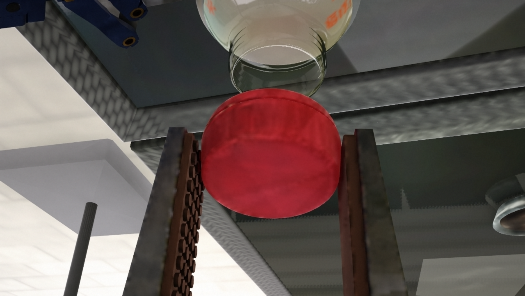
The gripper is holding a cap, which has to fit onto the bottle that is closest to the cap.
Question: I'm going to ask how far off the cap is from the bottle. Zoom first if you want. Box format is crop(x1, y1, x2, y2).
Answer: crop(170, 0, 410, 240)
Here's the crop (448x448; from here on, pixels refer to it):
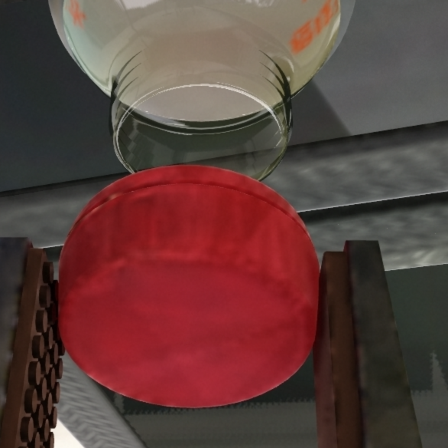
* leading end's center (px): (189, 249)
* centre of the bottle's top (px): (200, 144)
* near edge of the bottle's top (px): (201, 80)
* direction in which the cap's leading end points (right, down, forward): [0.04, -0.75, 0.66]
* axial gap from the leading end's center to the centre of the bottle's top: 2.15 cm
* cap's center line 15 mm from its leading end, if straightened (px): (188, 334)
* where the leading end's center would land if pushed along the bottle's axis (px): (190, 144)
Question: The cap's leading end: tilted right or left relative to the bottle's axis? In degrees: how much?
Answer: right, 1.2°
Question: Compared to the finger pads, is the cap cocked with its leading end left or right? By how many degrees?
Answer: 0.0°
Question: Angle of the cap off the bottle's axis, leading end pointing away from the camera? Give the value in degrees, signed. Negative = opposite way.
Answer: 9.1
